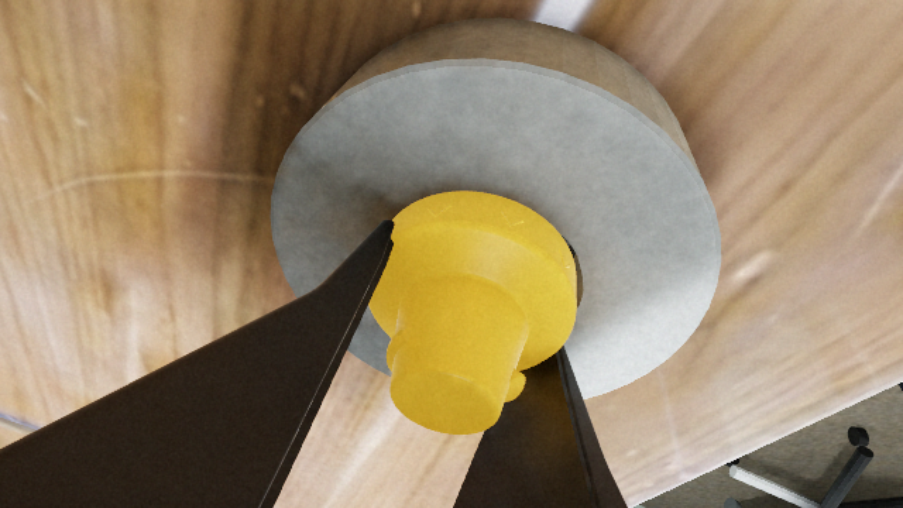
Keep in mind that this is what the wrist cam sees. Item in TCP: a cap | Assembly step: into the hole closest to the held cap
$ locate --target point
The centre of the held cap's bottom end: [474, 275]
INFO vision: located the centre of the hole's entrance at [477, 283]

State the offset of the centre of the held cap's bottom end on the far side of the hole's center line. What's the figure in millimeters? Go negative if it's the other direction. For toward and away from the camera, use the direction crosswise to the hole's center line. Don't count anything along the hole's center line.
-3.8
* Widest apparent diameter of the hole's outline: 205 px
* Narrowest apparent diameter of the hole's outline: 148 px
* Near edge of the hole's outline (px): [496, 199]
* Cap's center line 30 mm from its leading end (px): [444, 402]
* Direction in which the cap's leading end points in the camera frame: [0.19, -0.63, 0.75]
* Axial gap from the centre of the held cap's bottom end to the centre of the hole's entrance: 1.7 mm
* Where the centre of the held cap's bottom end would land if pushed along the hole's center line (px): [475, 269]
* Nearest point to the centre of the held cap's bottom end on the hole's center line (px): [476, 289]
